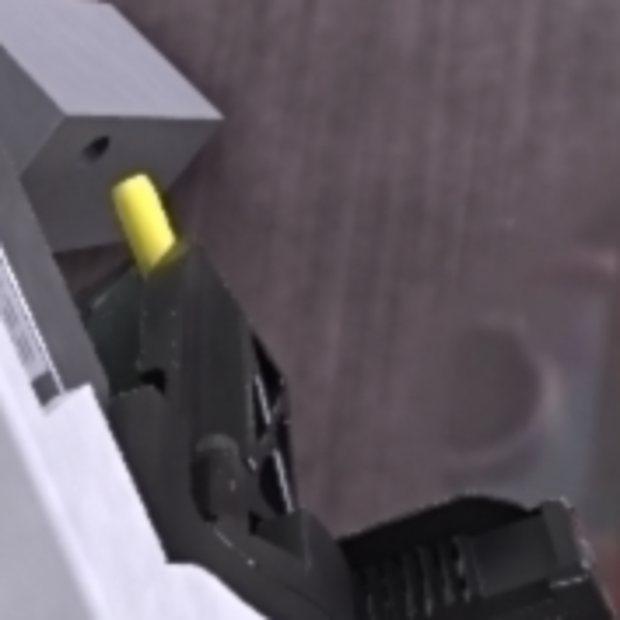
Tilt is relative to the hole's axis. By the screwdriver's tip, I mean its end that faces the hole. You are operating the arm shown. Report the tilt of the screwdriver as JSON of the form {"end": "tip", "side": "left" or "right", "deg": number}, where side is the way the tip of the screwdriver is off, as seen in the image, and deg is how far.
{"end": "tip", "side": "right", "deg": 21.3}
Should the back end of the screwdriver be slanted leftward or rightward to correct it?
It should be slanted rightward.
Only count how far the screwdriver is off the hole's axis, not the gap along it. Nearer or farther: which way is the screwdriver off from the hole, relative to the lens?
Nearer
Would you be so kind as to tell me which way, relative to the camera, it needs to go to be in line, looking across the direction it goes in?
Away from the camera
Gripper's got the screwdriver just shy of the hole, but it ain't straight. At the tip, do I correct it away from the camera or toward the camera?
Away
